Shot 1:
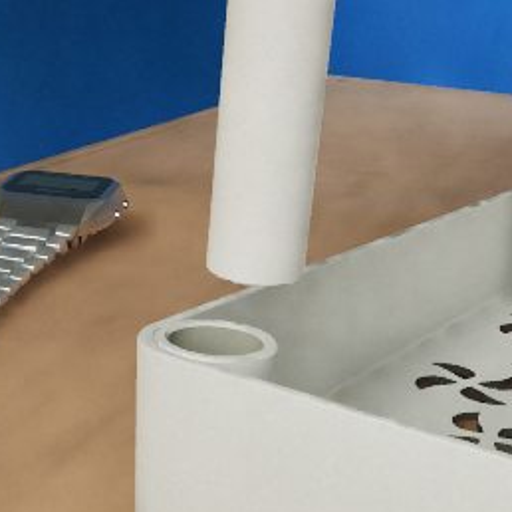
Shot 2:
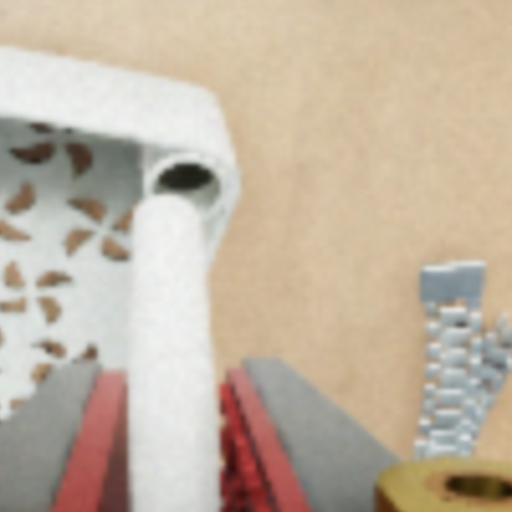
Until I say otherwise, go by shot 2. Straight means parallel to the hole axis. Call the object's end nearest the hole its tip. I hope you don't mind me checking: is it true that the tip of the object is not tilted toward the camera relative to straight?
Yes

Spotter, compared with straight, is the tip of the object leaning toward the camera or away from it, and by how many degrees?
Away from the camera, 4°

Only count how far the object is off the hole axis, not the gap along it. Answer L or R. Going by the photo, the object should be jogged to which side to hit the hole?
R

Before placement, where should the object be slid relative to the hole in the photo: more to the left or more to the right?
It should be slid more to the right.

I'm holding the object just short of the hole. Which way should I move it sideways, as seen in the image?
Right.
